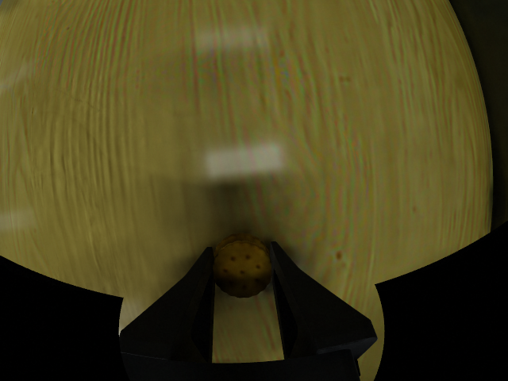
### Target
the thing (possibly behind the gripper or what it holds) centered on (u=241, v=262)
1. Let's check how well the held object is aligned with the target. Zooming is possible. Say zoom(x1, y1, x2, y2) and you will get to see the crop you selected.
zoom(200, 200, 310, 310)
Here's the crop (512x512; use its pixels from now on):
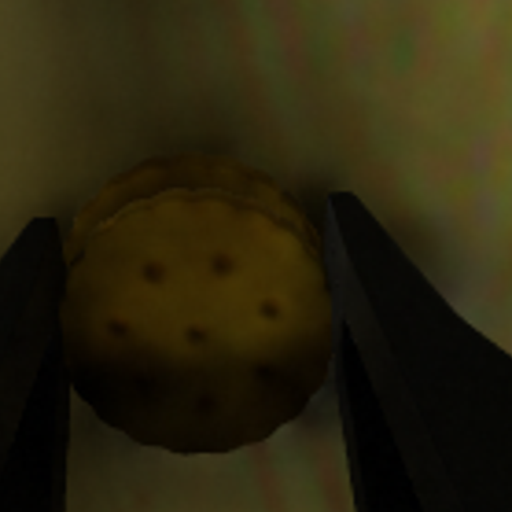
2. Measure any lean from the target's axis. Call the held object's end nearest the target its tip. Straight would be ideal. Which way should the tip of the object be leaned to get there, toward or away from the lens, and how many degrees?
Toward the lens, 4°
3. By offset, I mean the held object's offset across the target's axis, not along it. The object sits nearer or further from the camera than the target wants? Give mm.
Further, 2.6 mm.
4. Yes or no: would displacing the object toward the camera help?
Yes
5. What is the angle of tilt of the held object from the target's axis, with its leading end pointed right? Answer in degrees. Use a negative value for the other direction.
-1
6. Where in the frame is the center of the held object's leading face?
[197, 317]
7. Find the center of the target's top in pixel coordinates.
[192, 288]
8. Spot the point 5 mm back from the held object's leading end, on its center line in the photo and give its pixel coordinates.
[198, 331]
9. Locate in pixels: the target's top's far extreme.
[197, 405]
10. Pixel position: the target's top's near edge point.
[187, 160]
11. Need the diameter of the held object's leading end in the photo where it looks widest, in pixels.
274 px
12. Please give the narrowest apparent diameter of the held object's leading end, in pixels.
253 px
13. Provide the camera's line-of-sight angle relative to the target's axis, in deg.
22 deg
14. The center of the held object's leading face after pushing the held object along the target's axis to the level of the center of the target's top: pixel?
[196, 306]
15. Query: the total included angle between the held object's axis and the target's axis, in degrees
4 deg
